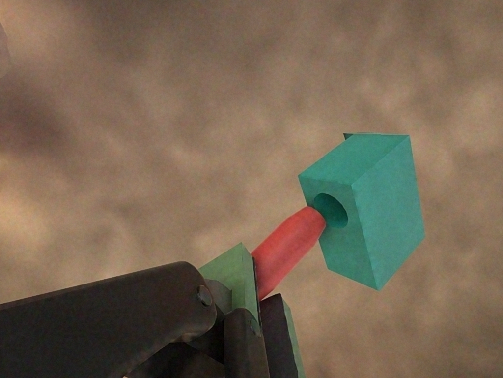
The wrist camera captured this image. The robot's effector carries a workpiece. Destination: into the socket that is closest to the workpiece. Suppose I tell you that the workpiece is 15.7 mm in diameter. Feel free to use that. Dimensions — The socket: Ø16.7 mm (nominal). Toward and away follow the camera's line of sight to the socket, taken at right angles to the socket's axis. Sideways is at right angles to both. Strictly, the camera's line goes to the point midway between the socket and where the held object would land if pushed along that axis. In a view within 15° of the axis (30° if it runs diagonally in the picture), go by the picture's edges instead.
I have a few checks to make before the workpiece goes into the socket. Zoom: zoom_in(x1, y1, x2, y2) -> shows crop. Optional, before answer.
zoom_in(240, 150, 390, 300)
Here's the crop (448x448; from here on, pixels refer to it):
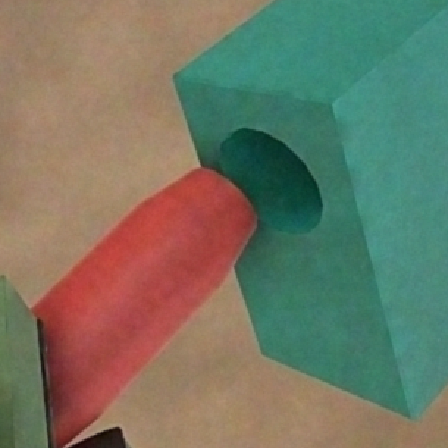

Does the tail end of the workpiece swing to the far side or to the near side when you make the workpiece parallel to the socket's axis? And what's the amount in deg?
6.7 degrees to the near side

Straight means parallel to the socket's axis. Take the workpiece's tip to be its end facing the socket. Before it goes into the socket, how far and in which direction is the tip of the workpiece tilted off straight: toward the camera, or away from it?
6.7° toward the camera

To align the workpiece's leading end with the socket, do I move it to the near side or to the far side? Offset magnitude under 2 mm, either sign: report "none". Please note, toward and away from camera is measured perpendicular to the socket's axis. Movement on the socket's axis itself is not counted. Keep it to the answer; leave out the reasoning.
Near side

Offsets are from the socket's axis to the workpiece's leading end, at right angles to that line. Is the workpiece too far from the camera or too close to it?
Too far from the camera, by 8.0 mm.

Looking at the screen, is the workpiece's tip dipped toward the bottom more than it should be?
No

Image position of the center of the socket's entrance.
(269, 182)

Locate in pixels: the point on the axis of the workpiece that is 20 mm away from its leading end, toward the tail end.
(128, 297)

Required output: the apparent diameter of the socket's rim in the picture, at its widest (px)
129

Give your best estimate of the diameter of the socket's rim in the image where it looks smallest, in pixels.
73

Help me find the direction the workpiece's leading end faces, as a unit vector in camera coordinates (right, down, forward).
[0.70, -0.62, 0.37]

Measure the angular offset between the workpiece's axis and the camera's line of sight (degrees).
64.0

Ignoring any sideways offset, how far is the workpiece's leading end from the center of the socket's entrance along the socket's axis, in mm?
2.3 mm

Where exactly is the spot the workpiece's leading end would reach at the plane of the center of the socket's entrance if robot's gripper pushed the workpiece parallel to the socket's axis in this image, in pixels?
(232, 191)
